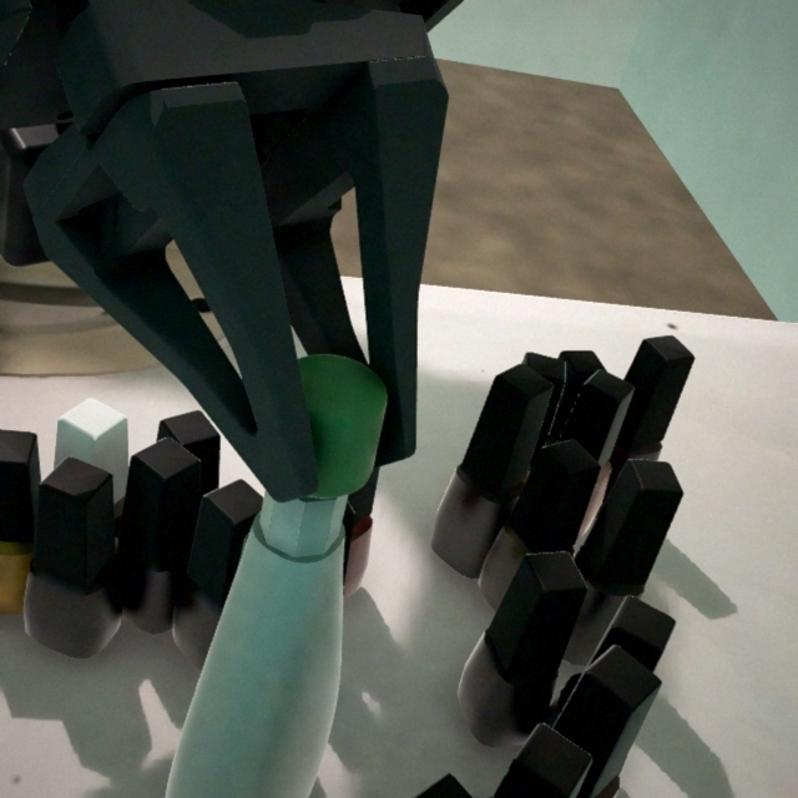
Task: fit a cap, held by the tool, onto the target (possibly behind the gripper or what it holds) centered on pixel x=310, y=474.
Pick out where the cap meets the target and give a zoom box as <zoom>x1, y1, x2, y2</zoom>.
<zoom>200, 310, 410, 520</zoom>
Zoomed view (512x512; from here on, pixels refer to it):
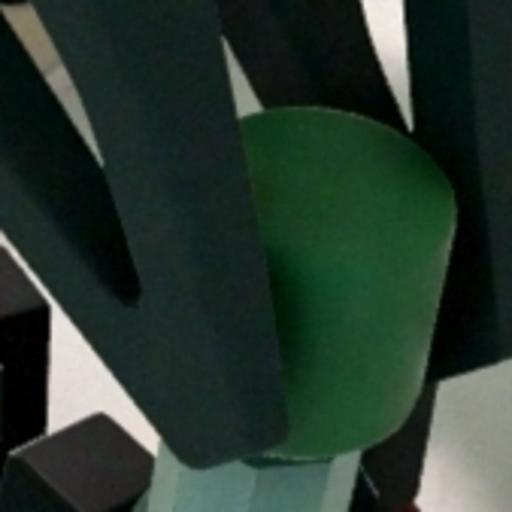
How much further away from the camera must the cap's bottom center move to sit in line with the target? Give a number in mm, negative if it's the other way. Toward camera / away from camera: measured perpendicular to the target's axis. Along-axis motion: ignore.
+1.3
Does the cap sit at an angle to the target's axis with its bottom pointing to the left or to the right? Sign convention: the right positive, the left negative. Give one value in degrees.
+1
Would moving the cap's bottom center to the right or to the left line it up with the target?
Left
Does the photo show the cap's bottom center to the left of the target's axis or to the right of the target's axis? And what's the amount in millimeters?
Right, 1.4 mm
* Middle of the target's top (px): (268, 400)
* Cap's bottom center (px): (289, 378)
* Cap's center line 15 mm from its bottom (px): (312, 244)
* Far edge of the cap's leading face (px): (305, 299)
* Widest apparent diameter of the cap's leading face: 259 px
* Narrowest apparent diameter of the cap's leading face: 167 px
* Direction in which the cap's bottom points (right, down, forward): [-0.17, 0.79, 0.59]
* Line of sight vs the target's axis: 48 deg
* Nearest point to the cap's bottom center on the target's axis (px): (275, 366)
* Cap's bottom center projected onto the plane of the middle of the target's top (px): (282, 412)
